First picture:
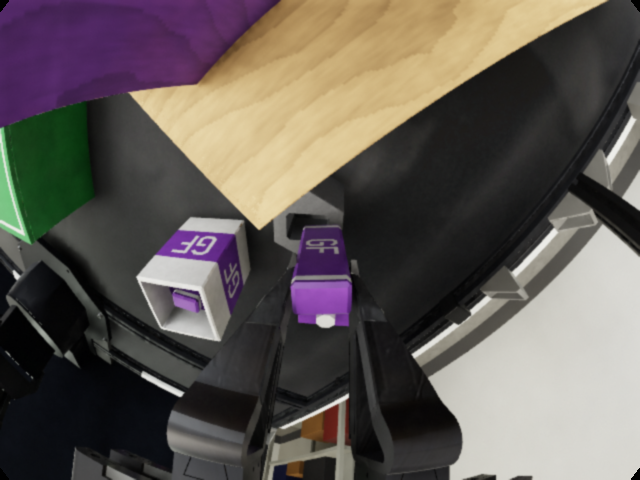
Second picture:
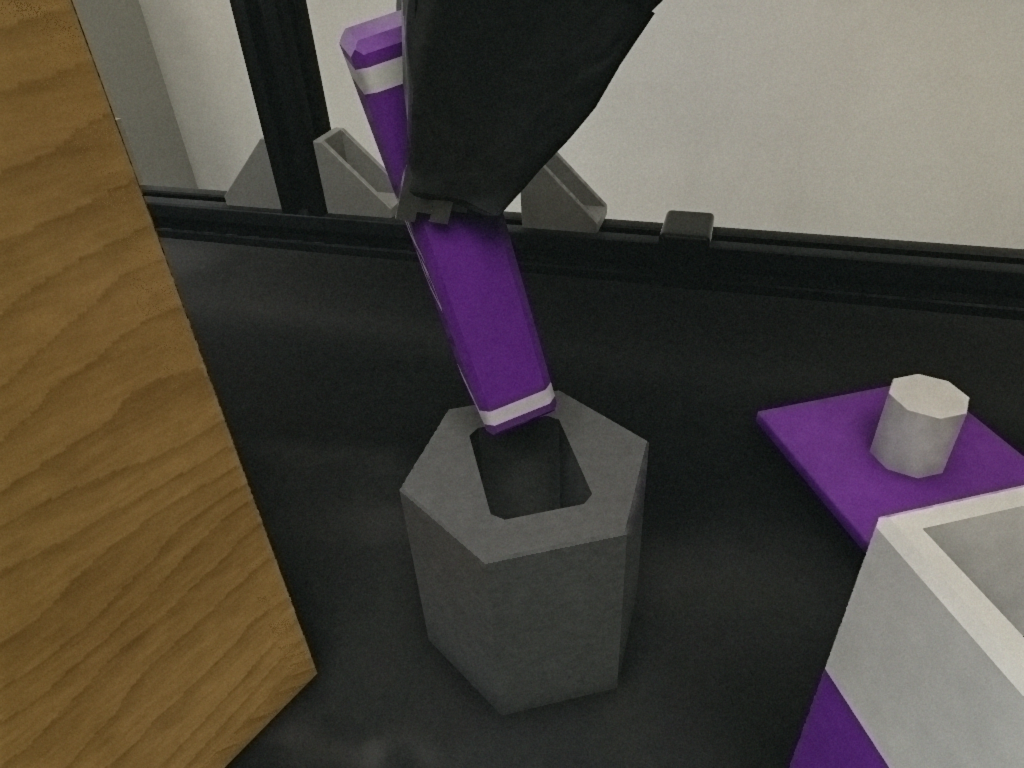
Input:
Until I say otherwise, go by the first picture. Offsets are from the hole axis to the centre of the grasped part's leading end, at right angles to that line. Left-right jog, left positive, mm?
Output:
8.9 mm

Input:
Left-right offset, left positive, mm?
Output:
-8.9 mm

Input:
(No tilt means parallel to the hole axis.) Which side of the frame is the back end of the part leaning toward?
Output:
Right

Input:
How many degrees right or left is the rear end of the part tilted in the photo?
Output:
2° right.

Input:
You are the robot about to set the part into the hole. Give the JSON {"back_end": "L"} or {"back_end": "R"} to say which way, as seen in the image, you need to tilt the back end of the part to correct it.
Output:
{"back_end": "L"}

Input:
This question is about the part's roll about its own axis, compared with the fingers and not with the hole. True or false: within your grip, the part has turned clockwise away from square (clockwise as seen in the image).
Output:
False

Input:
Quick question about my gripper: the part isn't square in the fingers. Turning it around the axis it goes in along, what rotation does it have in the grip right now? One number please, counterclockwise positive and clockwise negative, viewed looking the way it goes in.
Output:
7°

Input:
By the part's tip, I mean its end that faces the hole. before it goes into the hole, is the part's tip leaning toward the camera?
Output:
no

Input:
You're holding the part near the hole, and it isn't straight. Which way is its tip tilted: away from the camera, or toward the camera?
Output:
away

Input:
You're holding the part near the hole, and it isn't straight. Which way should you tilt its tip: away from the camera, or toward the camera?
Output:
toward

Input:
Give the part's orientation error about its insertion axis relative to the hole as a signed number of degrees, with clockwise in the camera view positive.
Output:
-5°

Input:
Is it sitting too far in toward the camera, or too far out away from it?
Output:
Too far in toward the camera

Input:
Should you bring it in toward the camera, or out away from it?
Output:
Out away from it

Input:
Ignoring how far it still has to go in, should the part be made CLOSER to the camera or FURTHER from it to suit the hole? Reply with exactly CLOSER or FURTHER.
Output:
FURTHER
